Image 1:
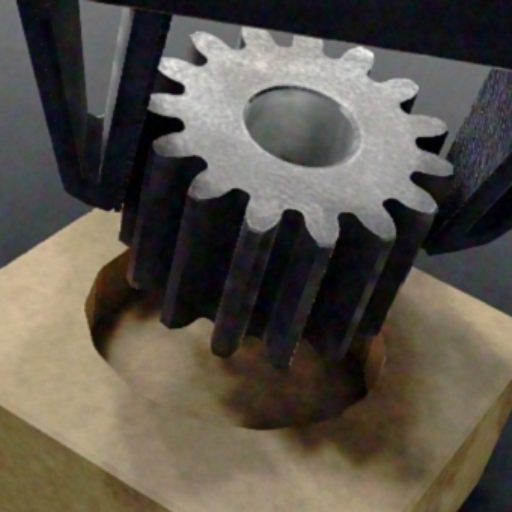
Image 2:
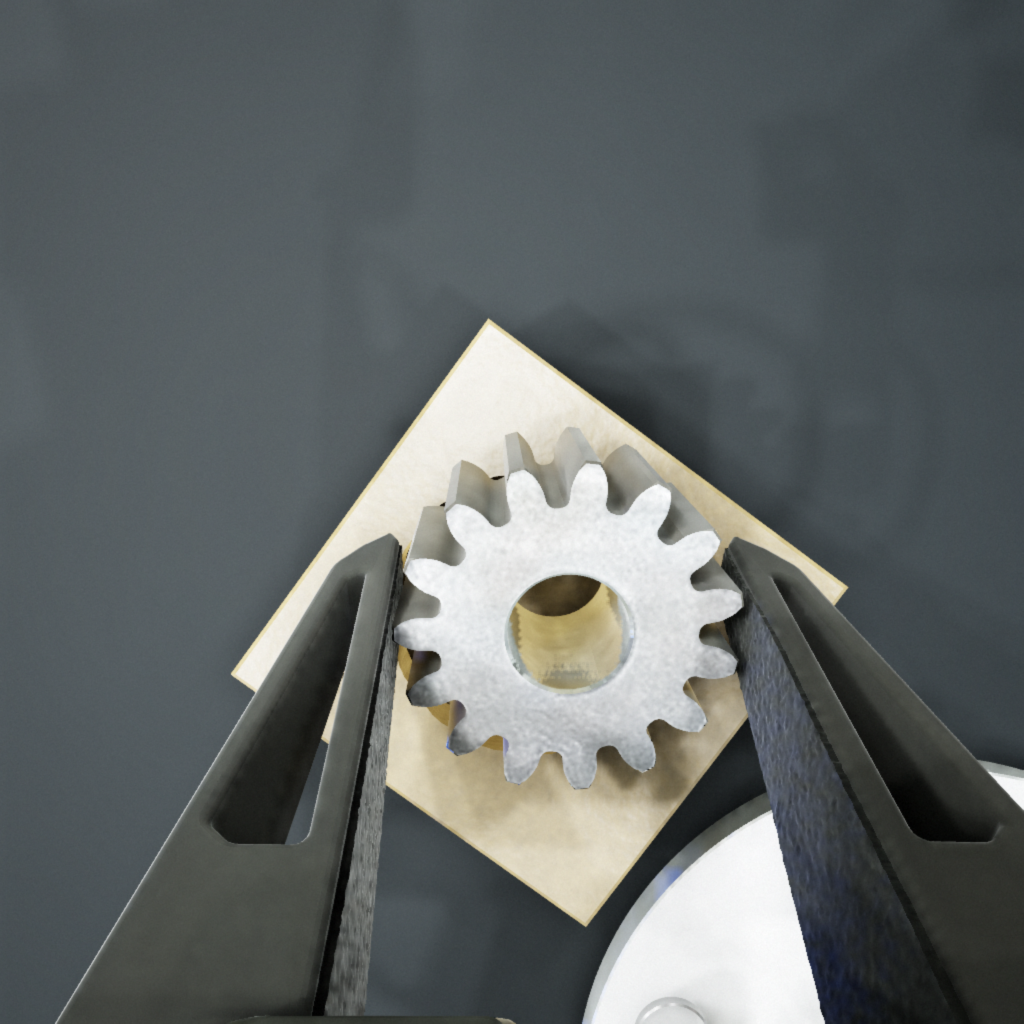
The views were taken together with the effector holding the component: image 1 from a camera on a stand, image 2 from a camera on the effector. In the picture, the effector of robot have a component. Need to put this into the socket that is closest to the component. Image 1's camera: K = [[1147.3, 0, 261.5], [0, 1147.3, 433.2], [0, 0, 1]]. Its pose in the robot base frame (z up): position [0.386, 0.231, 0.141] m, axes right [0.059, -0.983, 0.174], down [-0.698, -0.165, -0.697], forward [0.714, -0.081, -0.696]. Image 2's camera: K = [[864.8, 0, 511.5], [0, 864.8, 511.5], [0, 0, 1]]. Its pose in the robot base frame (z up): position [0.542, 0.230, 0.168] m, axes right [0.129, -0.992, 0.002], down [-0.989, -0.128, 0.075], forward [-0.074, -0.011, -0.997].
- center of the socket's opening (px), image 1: (238, 321)
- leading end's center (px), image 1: (261, 255)
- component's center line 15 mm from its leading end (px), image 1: (284, 181)
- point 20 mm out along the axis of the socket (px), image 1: (261, 207)
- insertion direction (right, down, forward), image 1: [-0.17, 0.70, 0.70]
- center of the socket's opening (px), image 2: (532, 614)
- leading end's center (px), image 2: (553, 568)
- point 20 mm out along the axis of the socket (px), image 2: (536, 644)
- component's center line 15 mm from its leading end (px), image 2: (562, 604)
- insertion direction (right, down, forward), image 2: [0.00, -0.07, 1.00]
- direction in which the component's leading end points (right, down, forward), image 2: [-0.03, -0.25, 0.97]
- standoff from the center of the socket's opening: 6.2 mm
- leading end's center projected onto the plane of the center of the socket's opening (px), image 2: (551, 562)
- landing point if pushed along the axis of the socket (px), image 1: (254, 288)
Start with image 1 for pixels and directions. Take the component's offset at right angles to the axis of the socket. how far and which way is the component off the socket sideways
1.3 mm right
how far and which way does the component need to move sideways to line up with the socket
1.3 mm left
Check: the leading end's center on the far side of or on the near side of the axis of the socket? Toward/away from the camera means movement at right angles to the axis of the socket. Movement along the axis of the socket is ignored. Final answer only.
far side
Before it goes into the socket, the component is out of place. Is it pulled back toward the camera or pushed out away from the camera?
Pushed out
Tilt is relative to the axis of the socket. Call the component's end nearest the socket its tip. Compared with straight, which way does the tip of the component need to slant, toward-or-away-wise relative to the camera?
Toward the camera
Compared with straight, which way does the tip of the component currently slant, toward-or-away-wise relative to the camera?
Away from the camera
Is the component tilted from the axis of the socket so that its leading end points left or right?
left
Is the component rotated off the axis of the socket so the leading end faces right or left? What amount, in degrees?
3 degrees left
